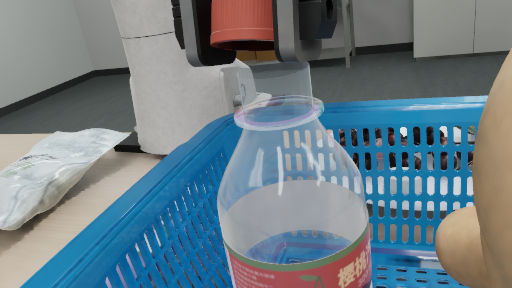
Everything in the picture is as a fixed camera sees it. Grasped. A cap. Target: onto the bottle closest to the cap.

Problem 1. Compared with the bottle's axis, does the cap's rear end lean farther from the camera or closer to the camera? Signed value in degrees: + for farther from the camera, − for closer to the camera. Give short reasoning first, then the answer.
If it were straight, the cap would be seen about 80° from end-on
It's seen about 98° from end-on
Its rear end leans 98 - 80 = 18° farther from the camera, so its bottom points closer to the camera
=> 18
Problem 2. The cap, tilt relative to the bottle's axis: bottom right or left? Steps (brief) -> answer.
Bottom at (253, 45)
10 mm back along its center line: (253, 15)
If it were straight, that would be at (248, 15)
The difference has a component of 4.6 px right
At about 3.0 px/mm, that's 4.6 / 3.0 = 1.5 mm
Its rear end leans asin(1.5 / 10) = 9° that way, so its bottom points left
=> left
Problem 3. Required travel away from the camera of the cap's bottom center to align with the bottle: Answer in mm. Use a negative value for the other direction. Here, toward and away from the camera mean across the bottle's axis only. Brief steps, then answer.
Bottom at (253, 45), bottle at (278, 109)
Gap along the axis ≈ 22.7 mm
Pushed straight on, it lands at (263, 109)
Its miss has a component of 2.5 px farther from the camera
Scale that way ≈ 0.89 px/mm
Offset = 2.5 / 0.89 = 2.8 mm
=> -2.8
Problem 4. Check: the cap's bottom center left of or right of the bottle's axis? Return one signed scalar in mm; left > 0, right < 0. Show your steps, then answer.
Bottom at (253, 45), bottle at (278, 109)
Gap along the axis ≈ 22.7 mm
Pushed straight on, it lands at (263, 109)
Its miss has a component of 14.7 px left
Scale that way ≈ 2.8 px/mm
Offset = 14.7 / 2.8 = 5.2 mm
=> 5.2
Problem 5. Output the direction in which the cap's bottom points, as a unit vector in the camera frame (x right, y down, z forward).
[-0.01, 1.00, 0.10]
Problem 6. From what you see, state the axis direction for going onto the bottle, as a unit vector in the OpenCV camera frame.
[0.15, 0.91, 0.39]
